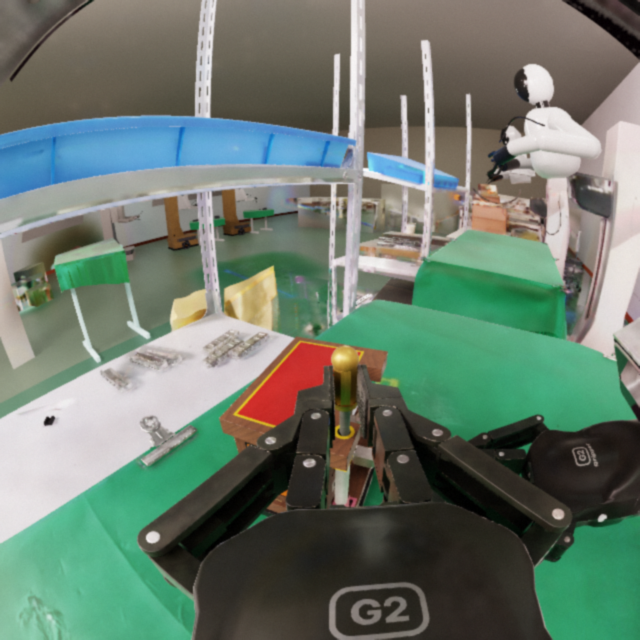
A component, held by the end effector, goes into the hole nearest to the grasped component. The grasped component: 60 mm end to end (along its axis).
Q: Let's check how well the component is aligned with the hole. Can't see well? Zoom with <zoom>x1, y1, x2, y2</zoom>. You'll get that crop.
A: <zoom>290, 370, 390, 470</zoom>
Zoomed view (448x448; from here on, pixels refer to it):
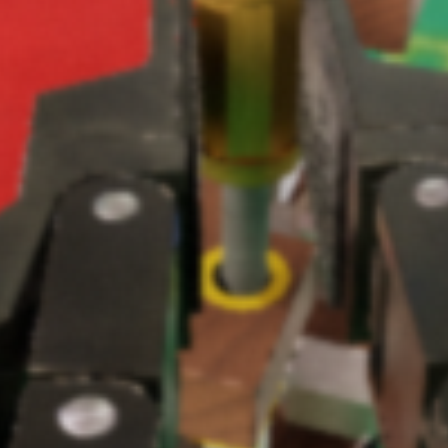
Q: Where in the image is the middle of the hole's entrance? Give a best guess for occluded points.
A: x=241, y=275
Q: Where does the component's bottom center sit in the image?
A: x=244, y=288
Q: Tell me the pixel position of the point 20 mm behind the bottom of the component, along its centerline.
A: x=245, y=176
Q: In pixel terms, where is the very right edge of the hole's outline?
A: x=268, y=276
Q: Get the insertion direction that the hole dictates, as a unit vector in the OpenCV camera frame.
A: [0.02, 0.91, 0.42]
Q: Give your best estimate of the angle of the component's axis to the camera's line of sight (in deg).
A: 44.8
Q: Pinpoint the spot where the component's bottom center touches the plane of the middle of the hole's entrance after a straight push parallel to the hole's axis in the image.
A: x=244, y=297
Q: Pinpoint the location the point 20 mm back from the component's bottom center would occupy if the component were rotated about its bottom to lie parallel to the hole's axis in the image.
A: x=249, y=177
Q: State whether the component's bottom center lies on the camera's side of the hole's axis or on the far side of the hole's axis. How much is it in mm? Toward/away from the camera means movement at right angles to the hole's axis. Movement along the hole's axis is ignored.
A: 4.2 mm to the camera's side
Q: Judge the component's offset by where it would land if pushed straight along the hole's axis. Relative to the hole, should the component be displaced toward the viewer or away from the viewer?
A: Away from the viewer
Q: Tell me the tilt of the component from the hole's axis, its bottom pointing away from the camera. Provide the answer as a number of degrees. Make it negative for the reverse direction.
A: -0.6
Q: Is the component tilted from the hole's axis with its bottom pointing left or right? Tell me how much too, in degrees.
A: 1.2° right
